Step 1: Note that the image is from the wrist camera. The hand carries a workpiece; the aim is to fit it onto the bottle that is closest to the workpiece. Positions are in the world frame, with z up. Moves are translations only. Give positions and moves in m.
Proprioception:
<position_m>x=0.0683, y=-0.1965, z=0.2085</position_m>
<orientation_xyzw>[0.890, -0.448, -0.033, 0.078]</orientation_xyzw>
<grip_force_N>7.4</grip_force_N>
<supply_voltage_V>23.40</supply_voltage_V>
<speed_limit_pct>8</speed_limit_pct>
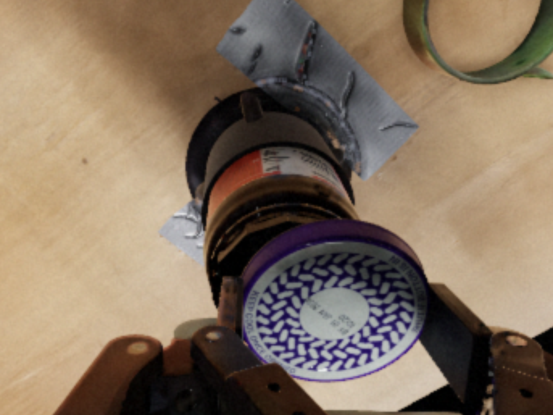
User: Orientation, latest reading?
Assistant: [0.890, -0.448, -0.033, 0.078]

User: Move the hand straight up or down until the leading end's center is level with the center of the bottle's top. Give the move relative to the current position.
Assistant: x=0.0000, y=0.0000, z=-0.0092
